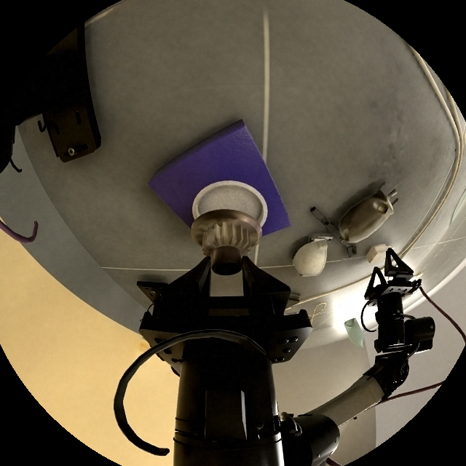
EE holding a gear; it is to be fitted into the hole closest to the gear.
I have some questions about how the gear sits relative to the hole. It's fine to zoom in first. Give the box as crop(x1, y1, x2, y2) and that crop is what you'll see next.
crop(150, 160, 310, 320)
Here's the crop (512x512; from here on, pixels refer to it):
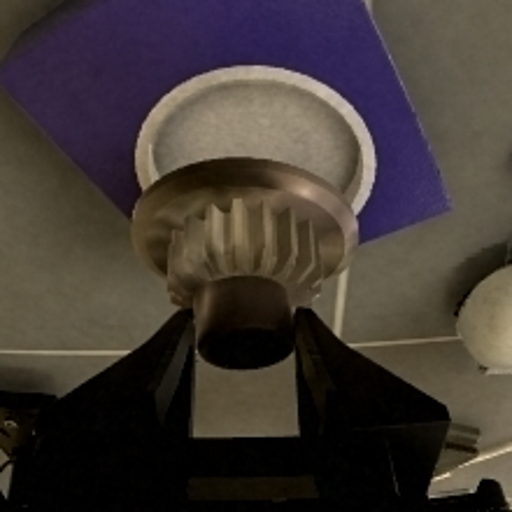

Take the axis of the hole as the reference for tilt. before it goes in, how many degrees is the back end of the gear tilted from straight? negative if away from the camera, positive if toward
-8°

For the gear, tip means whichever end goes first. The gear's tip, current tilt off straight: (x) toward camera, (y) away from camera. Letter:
x

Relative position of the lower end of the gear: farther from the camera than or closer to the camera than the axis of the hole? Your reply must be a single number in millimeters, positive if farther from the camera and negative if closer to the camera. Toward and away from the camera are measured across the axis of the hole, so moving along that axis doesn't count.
7.3

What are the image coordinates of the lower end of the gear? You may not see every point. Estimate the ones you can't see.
(245, 231)

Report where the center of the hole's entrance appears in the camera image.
(256, 173)

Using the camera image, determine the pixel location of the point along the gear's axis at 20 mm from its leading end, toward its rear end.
(245, 280)

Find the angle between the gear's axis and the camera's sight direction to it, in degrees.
54

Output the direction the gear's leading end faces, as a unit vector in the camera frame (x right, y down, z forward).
[-0.01, -0.81, 0.58]

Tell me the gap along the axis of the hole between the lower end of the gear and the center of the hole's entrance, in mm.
22.9

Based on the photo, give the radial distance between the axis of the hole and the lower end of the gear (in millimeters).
8.3
